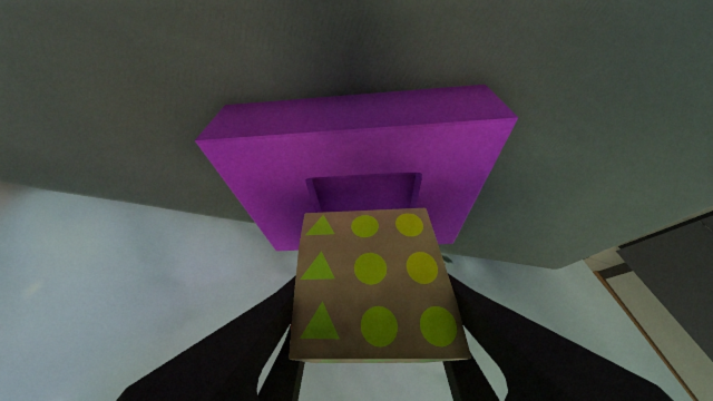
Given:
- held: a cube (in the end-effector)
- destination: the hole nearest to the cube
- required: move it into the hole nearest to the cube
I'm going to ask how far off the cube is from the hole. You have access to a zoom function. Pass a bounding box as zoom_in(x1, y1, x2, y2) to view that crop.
zoom_in(180, 51, 530, 401)
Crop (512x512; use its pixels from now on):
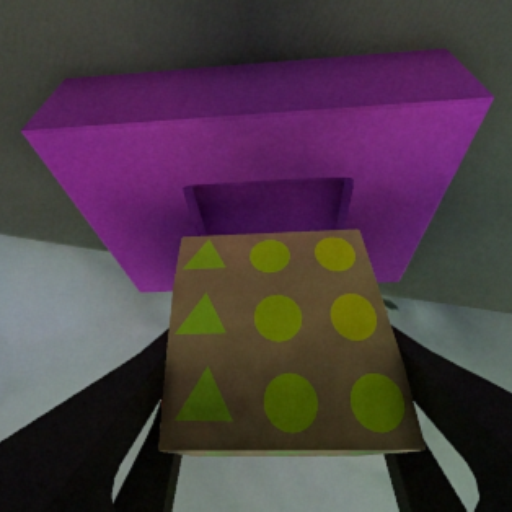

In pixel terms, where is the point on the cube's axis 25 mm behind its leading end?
(275, 340)

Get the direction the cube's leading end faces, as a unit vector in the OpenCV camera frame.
[0.00, -0.79, 0.61]

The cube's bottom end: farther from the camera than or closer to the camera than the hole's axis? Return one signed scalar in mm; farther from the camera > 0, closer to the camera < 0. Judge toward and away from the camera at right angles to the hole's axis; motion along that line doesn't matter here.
-0.1

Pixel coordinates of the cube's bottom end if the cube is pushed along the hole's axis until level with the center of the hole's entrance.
(271, 234)

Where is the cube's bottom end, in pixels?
(272, 274)

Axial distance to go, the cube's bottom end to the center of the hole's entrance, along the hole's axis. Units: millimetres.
19.7 mm

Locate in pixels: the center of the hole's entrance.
(270, 234)

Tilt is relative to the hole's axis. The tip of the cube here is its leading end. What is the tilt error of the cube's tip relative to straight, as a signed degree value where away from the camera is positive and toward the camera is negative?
-3°

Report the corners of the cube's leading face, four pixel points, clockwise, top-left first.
(181, 236), (361, 228), (338, 301), (213, 305)
